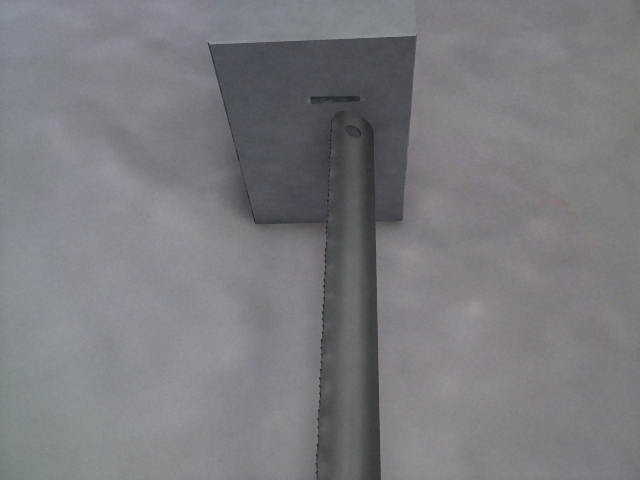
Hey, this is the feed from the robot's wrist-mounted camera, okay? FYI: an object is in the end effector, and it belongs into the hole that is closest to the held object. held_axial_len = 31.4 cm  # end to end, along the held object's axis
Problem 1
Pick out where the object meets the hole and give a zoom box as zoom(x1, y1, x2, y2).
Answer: zoom(260, 70, 430, 240)
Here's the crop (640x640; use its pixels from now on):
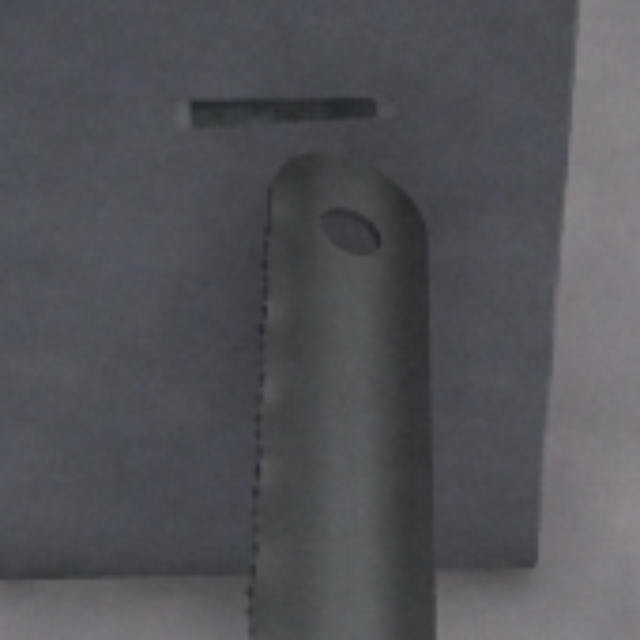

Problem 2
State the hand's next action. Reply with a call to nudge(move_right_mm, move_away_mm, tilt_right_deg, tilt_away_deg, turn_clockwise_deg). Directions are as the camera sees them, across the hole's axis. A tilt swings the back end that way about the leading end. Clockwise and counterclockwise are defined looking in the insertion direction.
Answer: nudge(-4.0, -1.8, 1, 6, 0)
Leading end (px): (349, 162)
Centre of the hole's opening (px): (283, 113)
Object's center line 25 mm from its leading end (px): (346, 455)
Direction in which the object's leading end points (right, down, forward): [0.04, -0.77, 0.63]
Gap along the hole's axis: 2.5 mm
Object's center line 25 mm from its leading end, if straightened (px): (354, 486)
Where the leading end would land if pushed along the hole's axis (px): (349, 133)
